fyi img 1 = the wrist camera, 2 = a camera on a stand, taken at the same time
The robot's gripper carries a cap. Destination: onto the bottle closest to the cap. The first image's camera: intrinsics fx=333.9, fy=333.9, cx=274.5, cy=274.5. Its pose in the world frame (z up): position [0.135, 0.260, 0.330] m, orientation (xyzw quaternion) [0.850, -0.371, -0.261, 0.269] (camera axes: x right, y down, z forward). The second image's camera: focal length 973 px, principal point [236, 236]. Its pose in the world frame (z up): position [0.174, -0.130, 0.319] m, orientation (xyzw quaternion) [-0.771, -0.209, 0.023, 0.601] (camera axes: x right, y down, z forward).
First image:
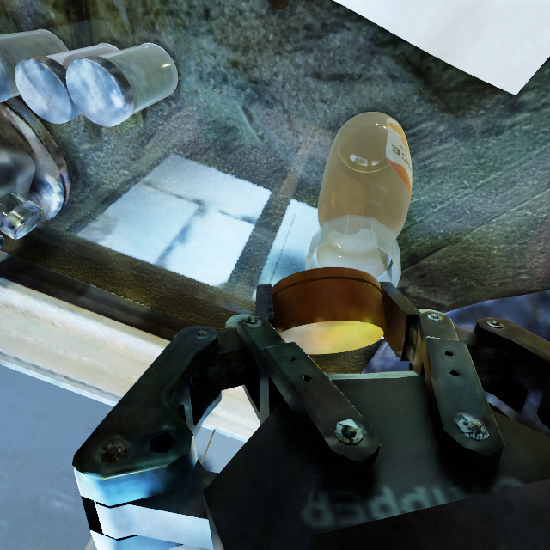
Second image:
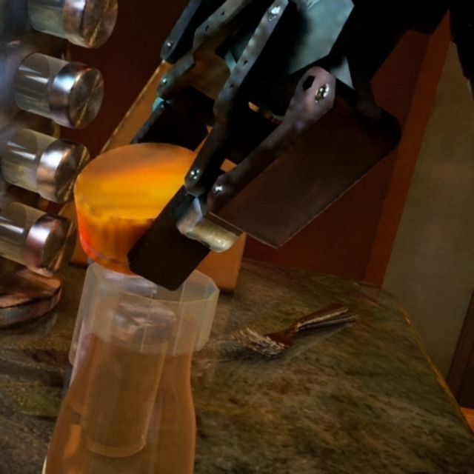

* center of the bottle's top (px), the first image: [350, 275]
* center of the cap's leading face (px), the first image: [323, 293]
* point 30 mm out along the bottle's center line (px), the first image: [344, 320]
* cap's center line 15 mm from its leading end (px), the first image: [326, 321]
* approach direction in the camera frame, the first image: [0.24, -0.65, 0.72]
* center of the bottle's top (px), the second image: [155, 277]
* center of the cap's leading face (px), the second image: [150, 232]
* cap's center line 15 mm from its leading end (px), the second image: [147, 199]
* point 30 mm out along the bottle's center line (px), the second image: [171, 200]
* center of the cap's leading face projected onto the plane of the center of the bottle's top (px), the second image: [143, 265]
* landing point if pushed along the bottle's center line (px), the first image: [326, 275]
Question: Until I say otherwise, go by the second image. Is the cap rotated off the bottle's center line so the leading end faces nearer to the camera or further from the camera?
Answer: further
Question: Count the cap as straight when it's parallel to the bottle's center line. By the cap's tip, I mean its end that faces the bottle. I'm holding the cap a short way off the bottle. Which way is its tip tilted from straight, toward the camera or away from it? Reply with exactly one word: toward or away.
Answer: away
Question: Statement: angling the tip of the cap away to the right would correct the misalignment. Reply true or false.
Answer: false
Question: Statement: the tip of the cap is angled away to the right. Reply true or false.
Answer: true
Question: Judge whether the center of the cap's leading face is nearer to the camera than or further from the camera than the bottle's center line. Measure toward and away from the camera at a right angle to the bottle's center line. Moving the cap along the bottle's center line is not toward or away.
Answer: further
